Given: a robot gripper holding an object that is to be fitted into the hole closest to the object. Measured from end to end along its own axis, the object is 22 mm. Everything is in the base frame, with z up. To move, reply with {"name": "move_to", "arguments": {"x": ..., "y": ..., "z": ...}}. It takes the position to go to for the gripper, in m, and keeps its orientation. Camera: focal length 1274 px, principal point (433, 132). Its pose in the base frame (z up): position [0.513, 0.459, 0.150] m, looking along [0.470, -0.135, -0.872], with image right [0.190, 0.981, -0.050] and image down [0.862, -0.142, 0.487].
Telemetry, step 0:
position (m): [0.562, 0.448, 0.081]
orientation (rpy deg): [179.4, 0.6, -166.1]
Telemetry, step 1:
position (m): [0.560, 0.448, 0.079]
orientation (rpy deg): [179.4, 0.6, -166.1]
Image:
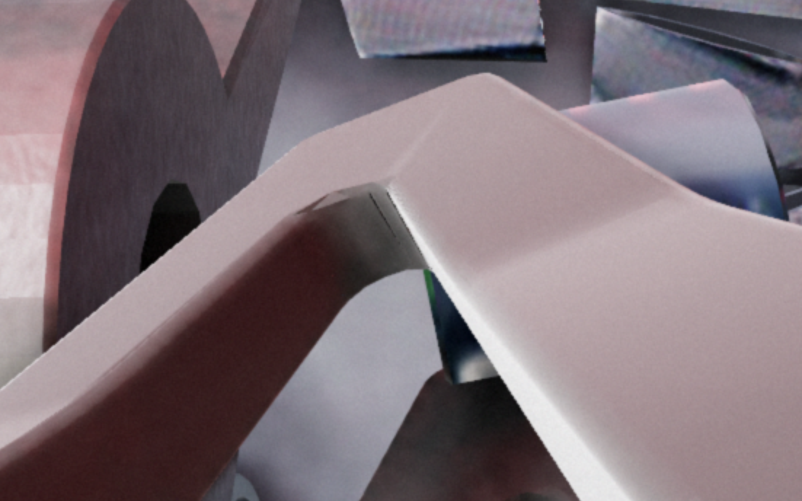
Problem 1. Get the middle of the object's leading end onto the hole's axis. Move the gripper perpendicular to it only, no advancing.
{"name": "move_to", "arguments": {"x": 0.567, "y": 0.447, "z": 0.075}}
